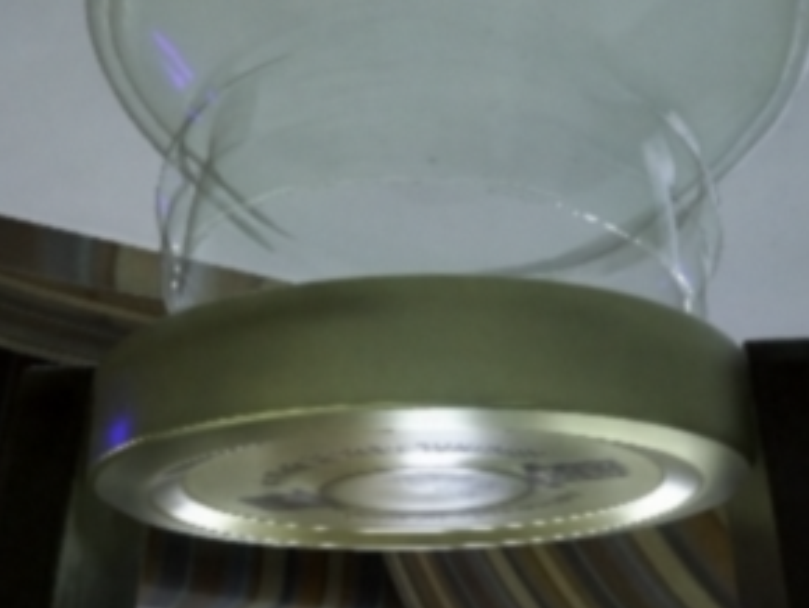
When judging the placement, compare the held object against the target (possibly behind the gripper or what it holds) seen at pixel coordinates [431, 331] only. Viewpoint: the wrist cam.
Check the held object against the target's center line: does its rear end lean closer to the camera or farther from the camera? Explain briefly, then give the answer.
Leading end at (424, 395)
10 mm back along its center line: (425, 491)
If it were straight, that would be at (417, 487)
The difference has a component of 4.3 px farther from the camera
At about 3.39 px/mm, that's 4.3 / 3.39 = 1.3 mm
Its rear end leans asin(1.3 / 10) = 7° that way, so its leading end points closer to the camera
Answer: farther
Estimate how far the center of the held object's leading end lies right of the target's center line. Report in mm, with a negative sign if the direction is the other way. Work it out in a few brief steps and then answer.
Leading end at (424, 395), target at (431, 331)
Gap along the axis ≈ 6.2 mm
Pushed straight on, it lands at (428, 342)
Its miss has a component of 2.6 px left
Scale that way ≈ 9.42 px/mm
Offset = 2.6 / 9.42 = 0.3 mm
Answer: -0.3
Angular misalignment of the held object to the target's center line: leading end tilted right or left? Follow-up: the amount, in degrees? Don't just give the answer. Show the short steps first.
Leading end at (424, 395)
10 mm back along its center line: (425, 491)
If it were straight, that would be at (417, 487)
The difference has a component of 8.9 px right
At about 9.96 px/mm, that's 8.9 / 9.96 = 0.9 mm
Its rear end leans asin(0.9 / 10) = 5° that way, so its leading end points left
Answer: 5° left
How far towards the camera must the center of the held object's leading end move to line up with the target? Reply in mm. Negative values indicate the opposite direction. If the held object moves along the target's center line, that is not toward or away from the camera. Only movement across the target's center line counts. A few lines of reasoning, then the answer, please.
Leading end at (424, 395), target at (431, 331)
Gap along the axis ≈ 6.2 mm
Pushed straight on, it lands at (428, 342)
Its miss has a component of 11.4 px farther from the camera
Scale that way ≈ 4.33 px/mm
Offset = 11.4 / 4.33 = 2.6 mm
Answer: 2.6
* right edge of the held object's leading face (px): (734, 392)
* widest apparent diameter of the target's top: 549 px
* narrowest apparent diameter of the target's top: 261 px
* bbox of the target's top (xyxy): [157, 172, 706, 435]
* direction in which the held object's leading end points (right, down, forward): [-0.02, -0.92, 0.38]
